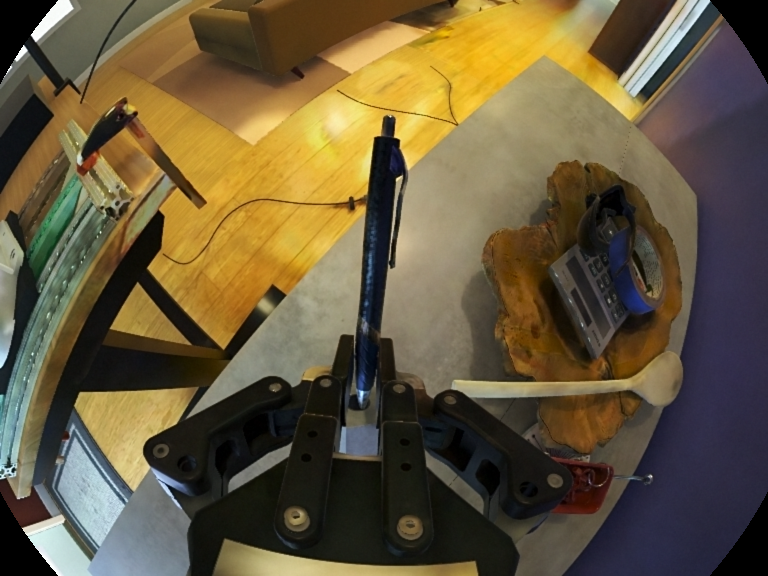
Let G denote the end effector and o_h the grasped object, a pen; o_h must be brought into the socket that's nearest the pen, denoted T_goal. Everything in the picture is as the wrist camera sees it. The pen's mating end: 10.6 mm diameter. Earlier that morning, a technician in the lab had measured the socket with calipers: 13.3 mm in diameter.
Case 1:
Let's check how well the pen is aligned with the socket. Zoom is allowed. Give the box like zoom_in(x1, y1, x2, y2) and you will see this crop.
zoom_in(290, 350, 410, 470)
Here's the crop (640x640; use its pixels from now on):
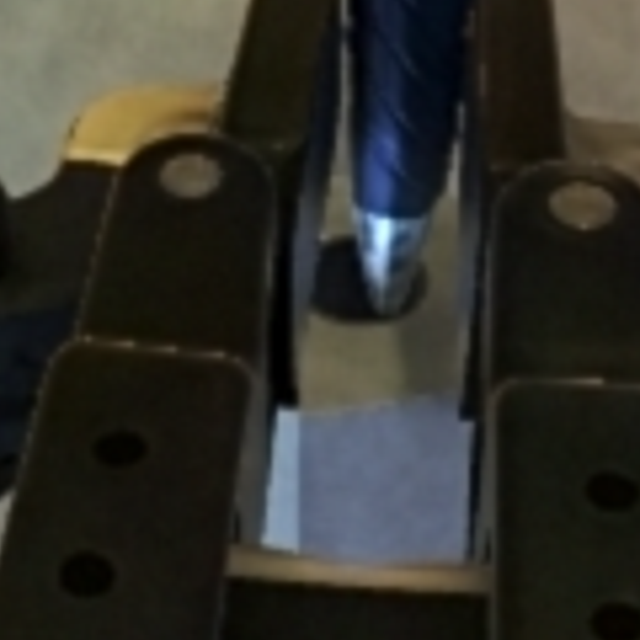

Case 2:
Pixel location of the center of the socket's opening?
(358, 279)

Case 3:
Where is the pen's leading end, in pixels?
(387, 305)

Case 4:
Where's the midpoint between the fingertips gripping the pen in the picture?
(407, 11)

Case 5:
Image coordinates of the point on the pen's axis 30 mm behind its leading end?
(406, 68)

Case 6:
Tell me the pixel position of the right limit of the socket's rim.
(421, 282)

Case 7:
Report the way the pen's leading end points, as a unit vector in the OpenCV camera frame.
[-0.10, 0.94, 0.32]

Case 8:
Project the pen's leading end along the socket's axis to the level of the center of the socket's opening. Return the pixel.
(386, 316)

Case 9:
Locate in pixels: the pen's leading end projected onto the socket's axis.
(359, 268)

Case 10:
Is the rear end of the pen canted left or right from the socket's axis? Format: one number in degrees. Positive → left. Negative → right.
-1

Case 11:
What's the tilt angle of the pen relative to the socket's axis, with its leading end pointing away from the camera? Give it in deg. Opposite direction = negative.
0

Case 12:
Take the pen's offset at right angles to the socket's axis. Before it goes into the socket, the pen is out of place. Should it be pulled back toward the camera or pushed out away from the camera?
Pushed out

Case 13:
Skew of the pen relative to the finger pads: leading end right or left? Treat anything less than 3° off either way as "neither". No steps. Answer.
neither

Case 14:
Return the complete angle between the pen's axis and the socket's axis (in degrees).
1°
